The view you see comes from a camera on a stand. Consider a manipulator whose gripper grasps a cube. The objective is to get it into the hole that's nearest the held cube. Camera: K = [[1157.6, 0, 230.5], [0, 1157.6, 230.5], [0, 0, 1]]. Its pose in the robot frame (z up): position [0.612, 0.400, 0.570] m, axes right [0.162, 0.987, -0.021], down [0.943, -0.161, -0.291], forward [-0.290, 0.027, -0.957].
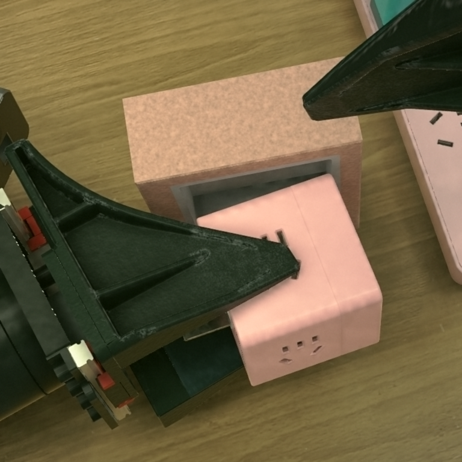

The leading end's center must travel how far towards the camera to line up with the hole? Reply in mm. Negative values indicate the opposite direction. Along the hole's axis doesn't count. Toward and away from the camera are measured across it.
0
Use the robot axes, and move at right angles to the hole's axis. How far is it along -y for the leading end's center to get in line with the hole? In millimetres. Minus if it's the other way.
1
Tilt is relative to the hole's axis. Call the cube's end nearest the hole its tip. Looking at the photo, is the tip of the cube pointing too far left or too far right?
It's pointing too far left.
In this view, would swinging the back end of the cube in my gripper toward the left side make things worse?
No
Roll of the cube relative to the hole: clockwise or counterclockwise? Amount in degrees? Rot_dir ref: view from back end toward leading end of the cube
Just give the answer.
2° clockwise
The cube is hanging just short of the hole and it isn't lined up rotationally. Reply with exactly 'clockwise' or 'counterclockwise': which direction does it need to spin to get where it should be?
counterclockwise
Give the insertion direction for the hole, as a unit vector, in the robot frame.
[-1.00, 0.00, 0.00]
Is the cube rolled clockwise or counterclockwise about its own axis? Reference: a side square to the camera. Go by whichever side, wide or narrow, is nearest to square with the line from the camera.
Clockwise
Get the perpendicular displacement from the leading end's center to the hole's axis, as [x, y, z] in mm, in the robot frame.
[0.0, -0.8, -0.1]
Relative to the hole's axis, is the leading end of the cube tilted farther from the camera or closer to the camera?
Farther
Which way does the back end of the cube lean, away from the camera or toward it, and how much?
Toward the camera, 8 degrees.
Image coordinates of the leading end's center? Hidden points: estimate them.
(266, 221)
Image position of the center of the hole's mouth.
(260, 197)
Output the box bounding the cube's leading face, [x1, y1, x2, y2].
[194, 169, 331, 268]
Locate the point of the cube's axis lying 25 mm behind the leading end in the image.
(286, 272)
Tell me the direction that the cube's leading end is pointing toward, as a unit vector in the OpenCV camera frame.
[-0.32, -0.85, 0.41]
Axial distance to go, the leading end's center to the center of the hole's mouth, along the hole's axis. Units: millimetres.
11 mm
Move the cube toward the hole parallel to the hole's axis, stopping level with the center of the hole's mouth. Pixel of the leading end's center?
(262, 197)
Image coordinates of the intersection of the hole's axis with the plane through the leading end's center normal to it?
(265, 221)
